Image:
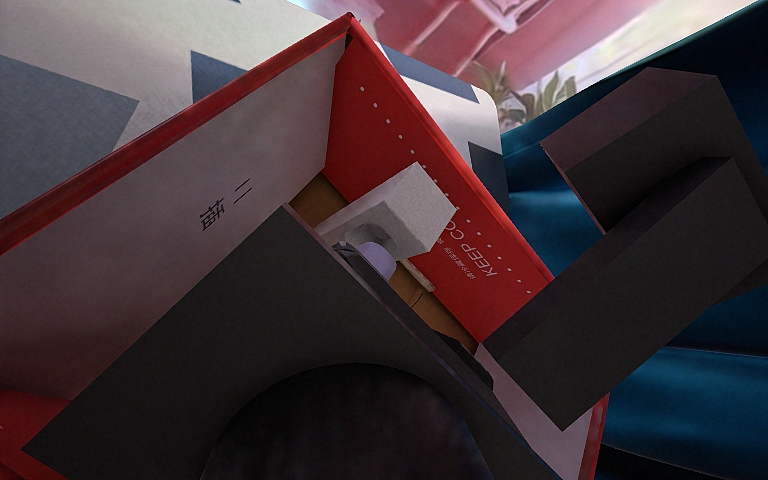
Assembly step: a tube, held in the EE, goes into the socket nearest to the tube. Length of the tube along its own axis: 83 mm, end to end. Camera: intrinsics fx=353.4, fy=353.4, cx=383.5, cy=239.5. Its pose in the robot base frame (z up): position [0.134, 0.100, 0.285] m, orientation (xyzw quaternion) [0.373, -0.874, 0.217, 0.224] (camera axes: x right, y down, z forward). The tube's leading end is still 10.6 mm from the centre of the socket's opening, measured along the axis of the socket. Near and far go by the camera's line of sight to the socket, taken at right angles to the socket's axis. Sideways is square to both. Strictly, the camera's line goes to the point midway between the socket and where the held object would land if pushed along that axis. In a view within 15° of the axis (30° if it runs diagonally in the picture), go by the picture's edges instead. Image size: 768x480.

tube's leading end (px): [368, 261]
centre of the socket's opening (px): [369, 242]
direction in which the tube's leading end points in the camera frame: [0.46, -0.66, 0.60]
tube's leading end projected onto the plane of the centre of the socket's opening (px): [379, 247]
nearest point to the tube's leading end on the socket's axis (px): [358, 255]
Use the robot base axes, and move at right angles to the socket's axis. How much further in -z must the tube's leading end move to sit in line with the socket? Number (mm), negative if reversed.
+4
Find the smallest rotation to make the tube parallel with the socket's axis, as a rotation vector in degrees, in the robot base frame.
[-5, 0, -1]
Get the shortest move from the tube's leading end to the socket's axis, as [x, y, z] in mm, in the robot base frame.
[4.8, 0.3, -4.0]
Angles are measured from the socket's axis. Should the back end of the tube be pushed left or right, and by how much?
Left, 2°
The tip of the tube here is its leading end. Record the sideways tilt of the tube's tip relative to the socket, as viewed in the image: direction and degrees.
Left, 2°
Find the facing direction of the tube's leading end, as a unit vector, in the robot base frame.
[0.07, -0.99, -0.09]
